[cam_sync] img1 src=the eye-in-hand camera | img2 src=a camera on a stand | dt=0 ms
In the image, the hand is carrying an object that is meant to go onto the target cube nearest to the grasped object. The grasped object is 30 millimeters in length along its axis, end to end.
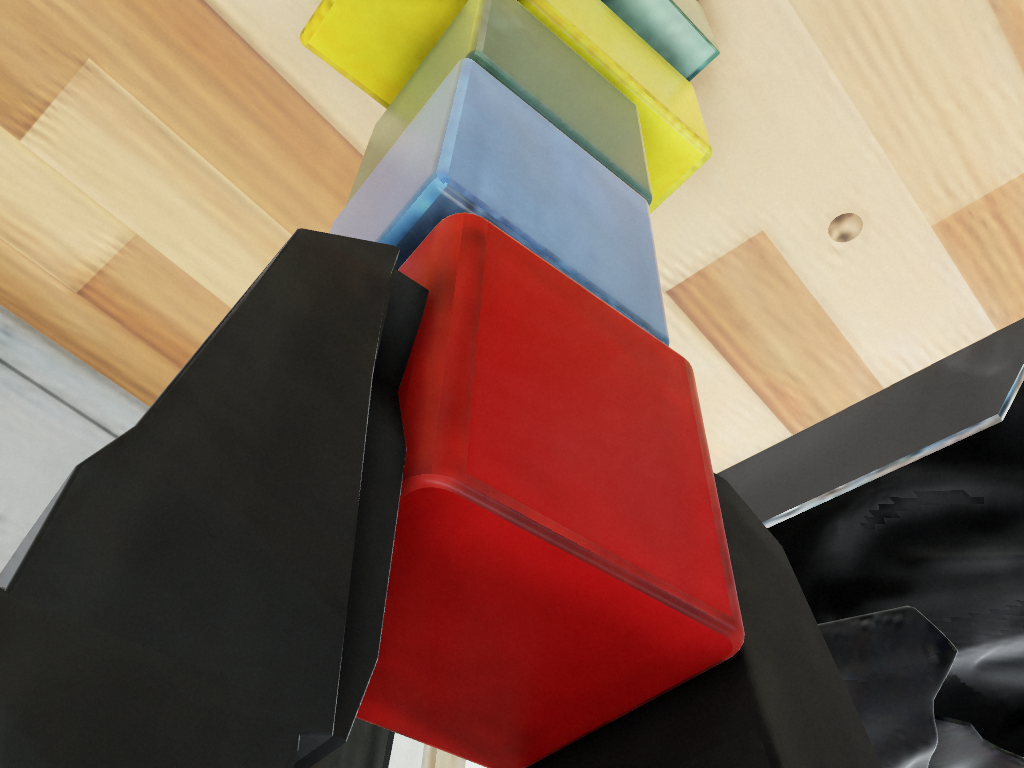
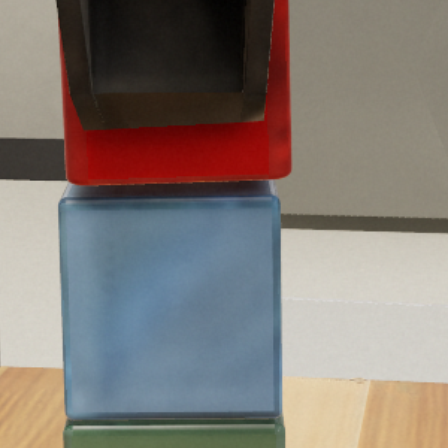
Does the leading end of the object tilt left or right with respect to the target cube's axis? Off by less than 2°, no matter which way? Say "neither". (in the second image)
neither
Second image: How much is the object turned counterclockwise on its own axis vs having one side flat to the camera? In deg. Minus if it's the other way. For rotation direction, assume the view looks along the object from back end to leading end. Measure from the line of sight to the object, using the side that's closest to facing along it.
-1
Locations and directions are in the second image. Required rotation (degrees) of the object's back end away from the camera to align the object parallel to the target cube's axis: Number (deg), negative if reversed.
1
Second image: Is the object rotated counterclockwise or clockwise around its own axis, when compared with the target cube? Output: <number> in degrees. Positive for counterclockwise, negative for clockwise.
1
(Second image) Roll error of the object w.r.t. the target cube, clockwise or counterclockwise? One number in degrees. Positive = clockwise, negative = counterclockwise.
-1
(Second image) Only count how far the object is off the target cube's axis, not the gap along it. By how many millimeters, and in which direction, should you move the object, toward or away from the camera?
2.3 mm away from the camera
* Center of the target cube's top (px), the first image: [469, 359]
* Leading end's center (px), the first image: [493, 381]
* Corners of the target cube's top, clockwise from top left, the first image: [436, 171], [676, 349], [493, 499], [270, 369]
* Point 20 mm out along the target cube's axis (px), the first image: [450, 510]
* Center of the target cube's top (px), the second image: [171, 175]
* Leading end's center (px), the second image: [180, 159]
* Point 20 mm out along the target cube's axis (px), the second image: [169, 30]
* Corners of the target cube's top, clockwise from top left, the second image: [76, 156], [272, 154], [281, 197], [55, 199]
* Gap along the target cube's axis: 2.7 mm
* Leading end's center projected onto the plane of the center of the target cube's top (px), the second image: [180, 178]
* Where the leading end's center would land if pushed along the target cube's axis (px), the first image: [494, 364]
